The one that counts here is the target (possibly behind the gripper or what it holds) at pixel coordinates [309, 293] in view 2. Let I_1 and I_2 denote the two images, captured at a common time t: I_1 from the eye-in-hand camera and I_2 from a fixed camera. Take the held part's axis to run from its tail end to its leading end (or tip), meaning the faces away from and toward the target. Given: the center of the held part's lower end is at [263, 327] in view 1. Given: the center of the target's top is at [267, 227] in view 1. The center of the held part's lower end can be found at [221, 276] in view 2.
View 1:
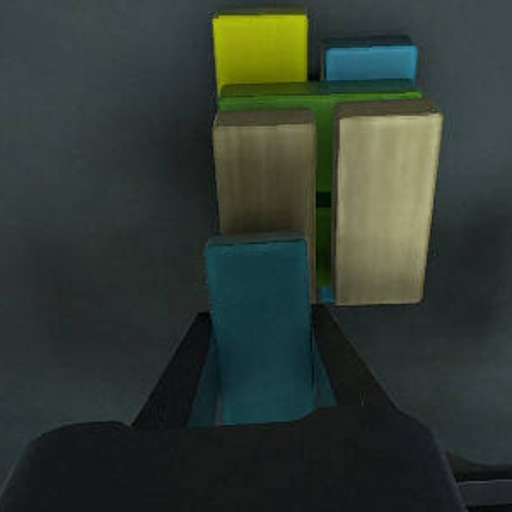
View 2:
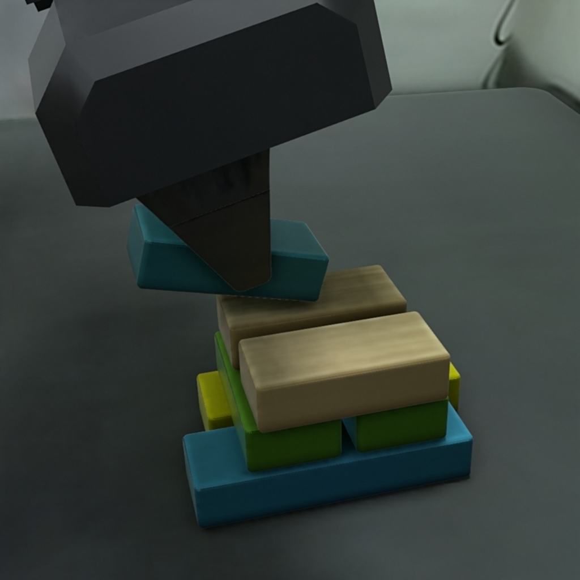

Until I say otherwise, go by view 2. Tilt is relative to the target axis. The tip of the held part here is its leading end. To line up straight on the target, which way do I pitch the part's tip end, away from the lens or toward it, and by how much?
Away from the lens, 2°
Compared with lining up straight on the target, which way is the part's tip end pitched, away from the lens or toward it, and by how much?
Toward the lens, 2°
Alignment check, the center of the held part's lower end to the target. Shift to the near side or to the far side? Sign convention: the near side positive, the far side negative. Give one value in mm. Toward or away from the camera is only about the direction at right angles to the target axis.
-3
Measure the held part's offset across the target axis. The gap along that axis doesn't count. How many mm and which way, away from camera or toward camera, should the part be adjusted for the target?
3 mm away from the camera.
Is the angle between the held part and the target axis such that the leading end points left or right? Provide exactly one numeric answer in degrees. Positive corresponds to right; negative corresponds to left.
-15
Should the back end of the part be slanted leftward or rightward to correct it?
It should be slanted leftward.
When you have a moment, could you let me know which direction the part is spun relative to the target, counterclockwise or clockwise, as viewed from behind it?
Counterclockwise
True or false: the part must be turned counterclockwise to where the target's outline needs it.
False
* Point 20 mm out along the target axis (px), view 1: [267, 262]
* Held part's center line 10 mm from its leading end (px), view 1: [263, 339]
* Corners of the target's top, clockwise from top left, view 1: [210, 127], [316, 122], [315, 311], [227, 314]
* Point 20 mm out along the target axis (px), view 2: [308, 236]
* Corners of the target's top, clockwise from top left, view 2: [214, 287], [380, 262], [409, 300], [229, 329]
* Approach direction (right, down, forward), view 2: [0.03, 0.87, 0.49]
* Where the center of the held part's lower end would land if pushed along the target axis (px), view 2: [223, 303]
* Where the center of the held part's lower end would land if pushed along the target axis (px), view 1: [264, 310]
